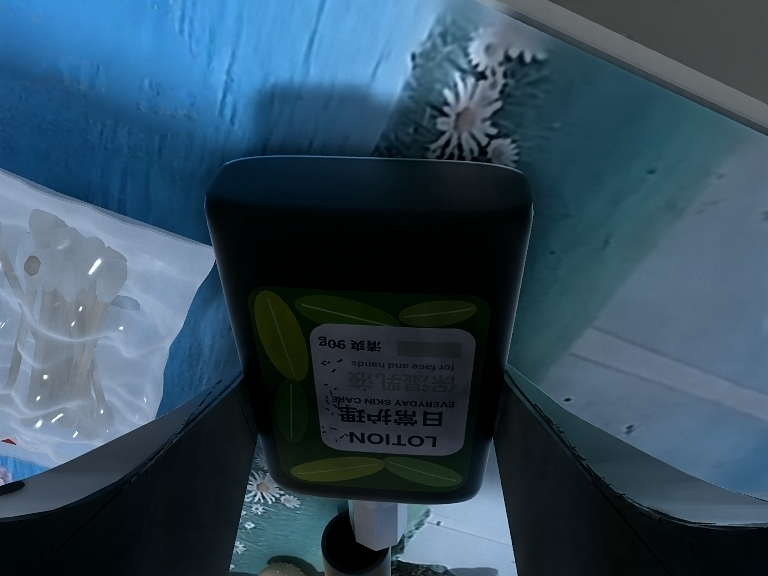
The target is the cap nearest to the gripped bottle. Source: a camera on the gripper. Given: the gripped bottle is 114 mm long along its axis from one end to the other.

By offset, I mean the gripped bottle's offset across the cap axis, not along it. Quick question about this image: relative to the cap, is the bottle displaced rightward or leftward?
It's displaced rightward.
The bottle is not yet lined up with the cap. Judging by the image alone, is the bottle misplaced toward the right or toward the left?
Toward the right
